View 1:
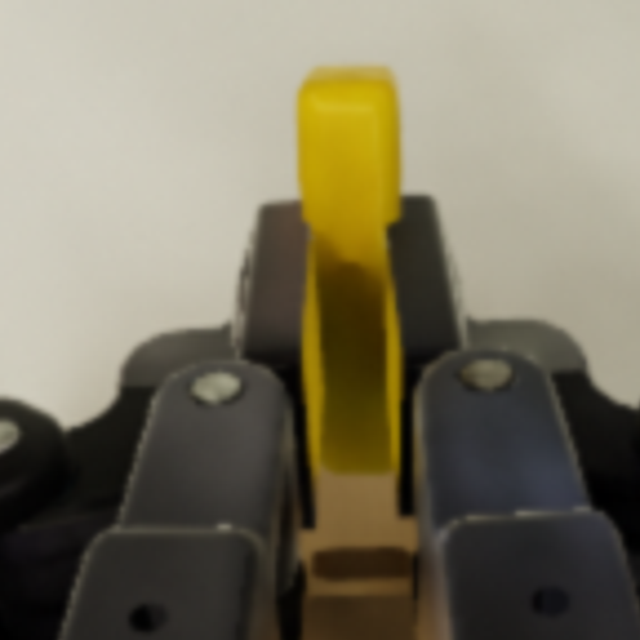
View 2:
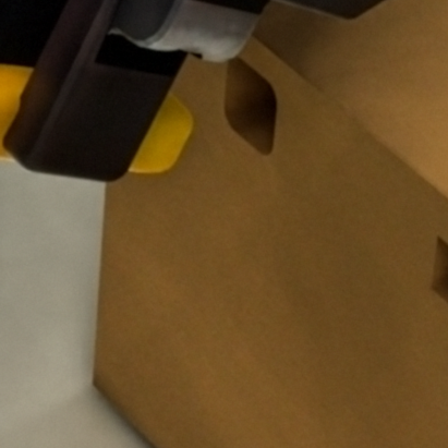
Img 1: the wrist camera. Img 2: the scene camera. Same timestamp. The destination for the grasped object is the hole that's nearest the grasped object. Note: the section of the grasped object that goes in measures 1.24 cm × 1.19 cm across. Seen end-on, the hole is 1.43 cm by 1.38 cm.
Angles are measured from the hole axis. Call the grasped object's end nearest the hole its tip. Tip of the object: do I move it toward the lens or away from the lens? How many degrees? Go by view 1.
Toward the lens, 22°
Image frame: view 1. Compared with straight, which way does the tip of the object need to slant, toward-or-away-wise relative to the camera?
Toward the camera
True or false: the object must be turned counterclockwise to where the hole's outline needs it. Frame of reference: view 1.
True
